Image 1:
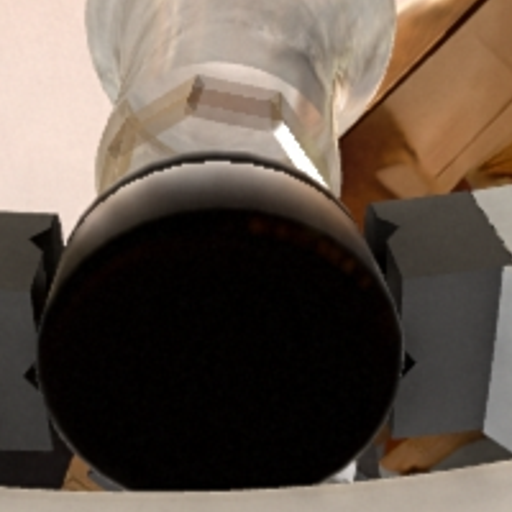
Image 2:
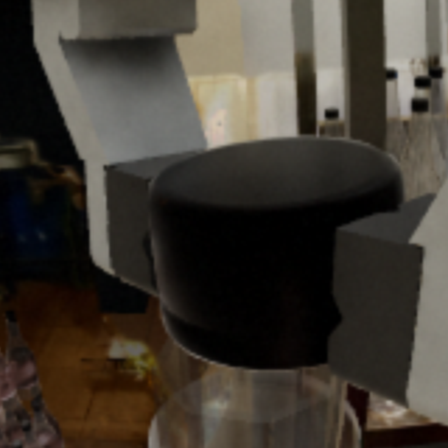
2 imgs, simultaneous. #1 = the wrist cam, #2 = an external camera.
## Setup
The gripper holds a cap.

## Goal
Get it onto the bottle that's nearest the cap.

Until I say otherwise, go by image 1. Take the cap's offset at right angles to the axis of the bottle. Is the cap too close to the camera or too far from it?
Too far

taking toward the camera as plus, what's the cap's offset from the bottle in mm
-6.0 mm

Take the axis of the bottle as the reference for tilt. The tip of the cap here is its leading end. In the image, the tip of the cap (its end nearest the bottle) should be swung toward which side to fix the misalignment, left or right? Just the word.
right

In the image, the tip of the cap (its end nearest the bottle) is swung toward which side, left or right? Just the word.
left

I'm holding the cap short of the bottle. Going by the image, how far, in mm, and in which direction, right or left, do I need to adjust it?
1.6 mm, left
